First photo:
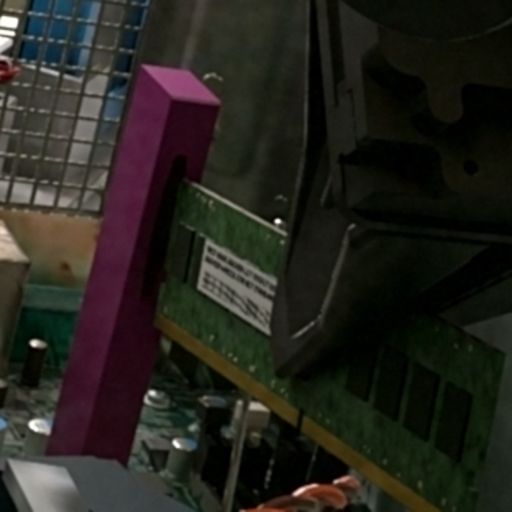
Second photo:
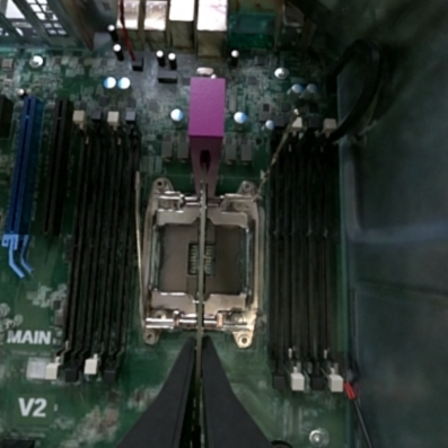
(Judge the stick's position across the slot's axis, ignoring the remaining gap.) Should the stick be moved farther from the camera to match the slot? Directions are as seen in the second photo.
No

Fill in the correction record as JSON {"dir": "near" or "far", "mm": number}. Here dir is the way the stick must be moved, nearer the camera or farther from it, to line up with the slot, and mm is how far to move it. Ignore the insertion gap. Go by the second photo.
{"dir": "near", "mm": 2.7}

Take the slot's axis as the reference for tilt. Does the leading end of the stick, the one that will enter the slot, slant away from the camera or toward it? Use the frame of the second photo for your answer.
away
